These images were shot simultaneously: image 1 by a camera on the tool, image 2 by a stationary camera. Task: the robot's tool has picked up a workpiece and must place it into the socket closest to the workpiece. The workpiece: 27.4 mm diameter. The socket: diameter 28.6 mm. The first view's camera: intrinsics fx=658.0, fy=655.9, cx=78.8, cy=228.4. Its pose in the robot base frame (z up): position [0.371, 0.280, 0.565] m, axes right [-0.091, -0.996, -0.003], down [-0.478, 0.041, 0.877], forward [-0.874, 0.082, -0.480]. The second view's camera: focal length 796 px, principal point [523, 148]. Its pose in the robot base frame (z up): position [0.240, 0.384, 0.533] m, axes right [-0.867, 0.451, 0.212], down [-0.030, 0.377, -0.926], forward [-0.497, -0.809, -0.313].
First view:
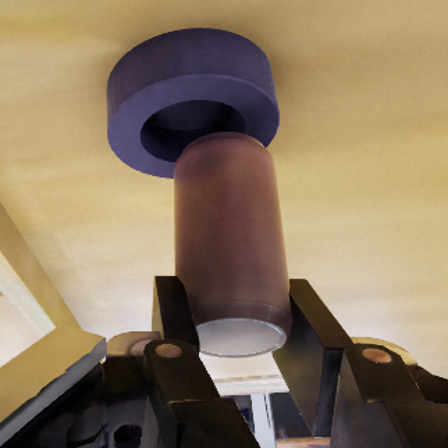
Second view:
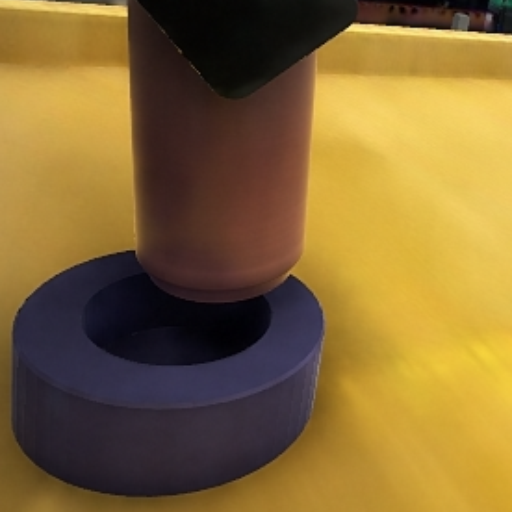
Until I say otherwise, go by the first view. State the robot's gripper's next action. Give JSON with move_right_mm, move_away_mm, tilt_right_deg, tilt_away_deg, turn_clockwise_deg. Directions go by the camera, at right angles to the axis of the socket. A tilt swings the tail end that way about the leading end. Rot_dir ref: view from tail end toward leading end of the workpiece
{"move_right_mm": -7.5, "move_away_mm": -8.4, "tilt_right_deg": 3, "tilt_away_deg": 5, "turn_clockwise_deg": 0}
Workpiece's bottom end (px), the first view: [222, 159]
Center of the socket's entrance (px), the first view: [192, 133]
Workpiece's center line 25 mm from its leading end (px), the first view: [227, 235]
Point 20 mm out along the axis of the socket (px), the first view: [198, 195]
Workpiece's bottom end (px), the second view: [222, 262]
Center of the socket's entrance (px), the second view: [180, 312]
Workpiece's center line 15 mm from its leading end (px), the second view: [224, 187]
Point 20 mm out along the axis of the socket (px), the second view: [190, 202]
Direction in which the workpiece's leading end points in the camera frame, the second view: [-0.17, 0.90, 0.40]
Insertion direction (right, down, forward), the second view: [-0.21, 0.93, 0.31]
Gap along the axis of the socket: 4.2 mm
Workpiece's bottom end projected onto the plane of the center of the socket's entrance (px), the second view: [220, 283]
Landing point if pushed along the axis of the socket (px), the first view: [221, 147]
